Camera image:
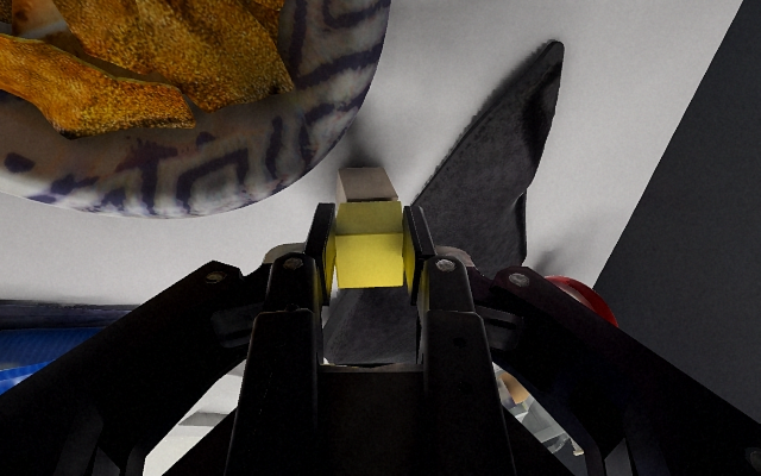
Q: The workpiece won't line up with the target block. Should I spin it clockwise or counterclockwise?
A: Spin it 8° clockwise.

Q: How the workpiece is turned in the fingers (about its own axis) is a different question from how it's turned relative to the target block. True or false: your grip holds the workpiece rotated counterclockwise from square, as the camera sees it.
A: True

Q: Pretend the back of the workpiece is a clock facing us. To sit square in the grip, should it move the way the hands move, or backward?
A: It should move the way the hands move, 2°.

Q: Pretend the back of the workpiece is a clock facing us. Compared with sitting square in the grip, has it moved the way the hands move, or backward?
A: It has moved backward, 2°.

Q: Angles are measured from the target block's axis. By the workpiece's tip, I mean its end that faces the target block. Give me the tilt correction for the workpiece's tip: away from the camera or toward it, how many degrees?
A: Toward the camera, 15°

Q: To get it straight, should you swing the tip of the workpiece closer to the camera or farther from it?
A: closer

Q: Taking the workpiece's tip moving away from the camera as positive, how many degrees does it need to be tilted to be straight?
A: -15°

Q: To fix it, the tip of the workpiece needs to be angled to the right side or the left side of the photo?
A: It needs to be angled to the left side.

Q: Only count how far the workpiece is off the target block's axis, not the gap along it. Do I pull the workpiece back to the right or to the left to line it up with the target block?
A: right

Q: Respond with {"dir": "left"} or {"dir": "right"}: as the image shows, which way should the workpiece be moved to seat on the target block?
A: {"dir": "right"}
